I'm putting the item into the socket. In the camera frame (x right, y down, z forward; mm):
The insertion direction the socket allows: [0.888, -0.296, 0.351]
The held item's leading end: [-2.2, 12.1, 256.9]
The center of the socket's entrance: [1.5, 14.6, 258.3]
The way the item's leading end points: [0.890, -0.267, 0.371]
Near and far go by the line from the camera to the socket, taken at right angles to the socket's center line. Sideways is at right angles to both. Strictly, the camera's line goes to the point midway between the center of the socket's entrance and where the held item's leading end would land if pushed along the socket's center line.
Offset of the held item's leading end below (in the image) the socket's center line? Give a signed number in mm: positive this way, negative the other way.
-3.6

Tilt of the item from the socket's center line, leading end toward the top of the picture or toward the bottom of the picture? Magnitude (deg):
down, 2°

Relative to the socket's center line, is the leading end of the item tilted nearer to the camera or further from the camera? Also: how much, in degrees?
further, 1°
